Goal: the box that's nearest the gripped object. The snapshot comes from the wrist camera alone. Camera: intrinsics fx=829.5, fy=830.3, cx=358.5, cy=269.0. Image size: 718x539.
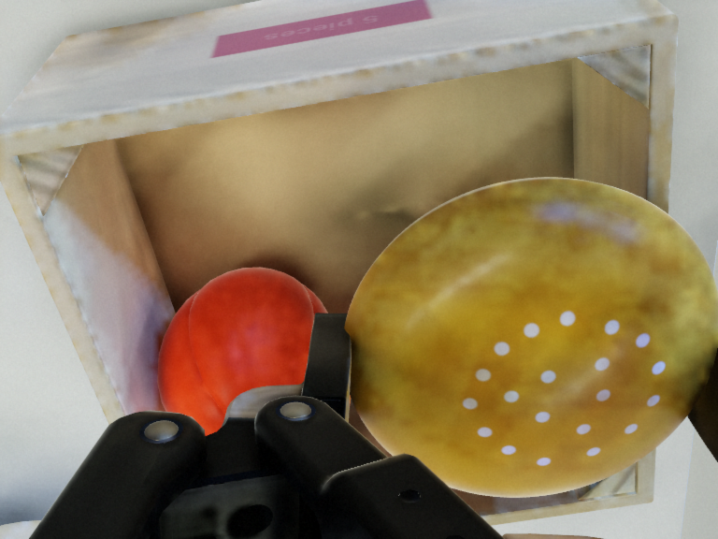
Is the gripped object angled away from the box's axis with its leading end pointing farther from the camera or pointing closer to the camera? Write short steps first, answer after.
Leading end at (524, 336)
20 mm back along its center line: (546, 403)
If it were straight, that would be at (548, 405)
The difference has a component of 2.4 px closer to the camera
At about 4.17 px/mm, that's 2.4 / 4.17 = 0.6 mm
Its tail end leans asin(0.6 / 20) = 2° that way, so its leading end points farther from the camera
=> farther
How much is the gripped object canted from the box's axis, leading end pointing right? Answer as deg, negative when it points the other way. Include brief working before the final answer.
Leading end at (524, 336)
20 mm back along its center line: (546, 403)
If it were straight, that would be at (548, 405)
The difference has a component of 2.0 px left
At about 5.73 px/mm, that's 2.0 / 5.73 = 0.3 mm
Its tail end leans asin(0.3 / 20) = 1° that way, so its leading end points right
=> +1
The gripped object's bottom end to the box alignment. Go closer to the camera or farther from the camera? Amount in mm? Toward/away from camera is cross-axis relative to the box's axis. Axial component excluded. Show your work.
Leading end at (524, 336), box at (374, 350)
Gap along the axis ≈ 20.0 mm
Pushed straight in, it lands at (504, 280)
Its miss has a component of 41.8 px closer to the camera
Scale that way ≈ 3.61 px/mm
Offset = 41.8 / 3.61 = 11.6 mm
=> farther, 11.6 mm
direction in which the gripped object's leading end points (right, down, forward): [-0.02, -0.52, 0.85]
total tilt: 2°
